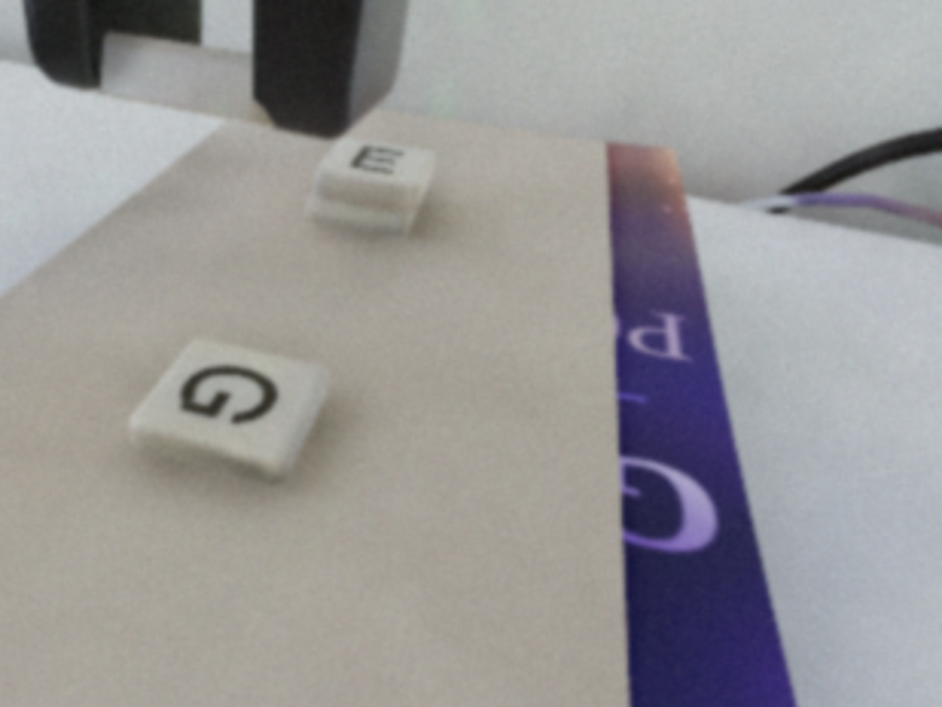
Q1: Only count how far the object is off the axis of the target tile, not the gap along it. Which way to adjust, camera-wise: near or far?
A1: Near.
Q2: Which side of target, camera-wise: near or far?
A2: Far.
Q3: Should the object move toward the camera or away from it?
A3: toward
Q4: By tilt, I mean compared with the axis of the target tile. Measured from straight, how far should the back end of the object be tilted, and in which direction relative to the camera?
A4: 17°, toward the camera
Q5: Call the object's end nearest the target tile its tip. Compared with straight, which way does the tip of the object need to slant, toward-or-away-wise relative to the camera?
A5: Away from the camera
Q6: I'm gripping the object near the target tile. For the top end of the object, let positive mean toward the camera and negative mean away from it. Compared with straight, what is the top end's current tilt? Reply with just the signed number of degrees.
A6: -17
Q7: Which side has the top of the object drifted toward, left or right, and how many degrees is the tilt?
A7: Right, 9°
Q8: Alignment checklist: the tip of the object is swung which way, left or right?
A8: left
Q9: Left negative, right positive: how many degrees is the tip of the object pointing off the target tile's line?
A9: -9°
